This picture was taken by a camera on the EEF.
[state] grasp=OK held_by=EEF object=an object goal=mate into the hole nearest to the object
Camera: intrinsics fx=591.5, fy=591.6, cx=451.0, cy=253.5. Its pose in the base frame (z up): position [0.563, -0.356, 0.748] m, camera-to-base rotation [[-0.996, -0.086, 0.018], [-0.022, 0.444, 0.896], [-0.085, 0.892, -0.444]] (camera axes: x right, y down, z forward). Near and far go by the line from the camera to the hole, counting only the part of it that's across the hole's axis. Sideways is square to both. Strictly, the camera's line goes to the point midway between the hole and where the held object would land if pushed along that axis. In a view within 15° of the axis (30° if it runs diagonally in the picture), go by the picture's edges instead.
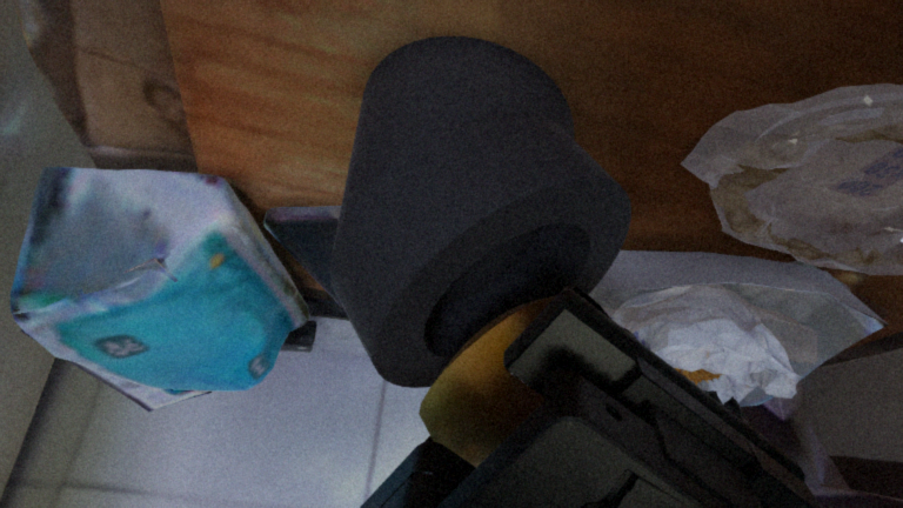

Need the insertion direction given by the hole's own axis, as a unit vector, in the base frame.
[0.56, 0.17, -0.81]
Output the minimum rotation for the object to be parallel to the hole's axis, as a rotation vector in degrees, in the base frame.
[1, 7, 2]
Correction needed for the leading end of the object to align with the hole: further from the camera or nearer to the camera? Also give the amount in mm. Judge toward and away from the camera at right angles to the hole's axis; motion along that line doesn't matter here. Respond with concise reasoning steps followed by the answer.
Leading end at [489, 352], hole at [510, 295]
Gap along the axis ≈ 10.5 mm
Pushed straight in, it lands at [473, 328]
Its miss has a component of 5.8 px further from the camera
Scale that way ≈ 1.22 px/mm
Offset = 5.8 / 1.22 = 4.8 mm
=> 4.8 mm nearer
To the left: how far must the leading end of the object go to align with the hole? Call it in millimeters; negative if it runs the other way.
-16.6
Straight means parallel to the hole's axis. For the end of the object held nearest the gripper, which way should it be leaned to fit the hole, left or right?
left
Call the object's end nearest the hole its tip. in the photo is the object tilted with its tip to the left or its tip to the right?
left
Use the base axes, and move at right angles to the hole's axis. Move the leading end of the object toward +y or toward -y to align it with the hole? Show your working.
Move to the right ≈ 16.6 mm, along [-0.76, -0.27, -0.59]
Move further from the camera ≈ -4.7 mm, along [-0.32, 0.95, -0.02]
y: 16.6 × -0.27 + -4.7 × 0.95 = -8.9 mm
=> -y
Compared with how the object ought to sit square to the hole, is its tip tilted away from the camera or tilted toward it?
Toward it
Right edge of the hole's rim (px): [590, 239]
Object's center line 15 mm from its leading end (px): [518, 385]
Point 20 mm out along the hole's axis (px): [543, 341]
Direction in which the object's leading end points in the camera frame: [-0.60, -0.66, 0.46]
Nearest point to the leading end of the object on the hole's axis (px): [527, 319]
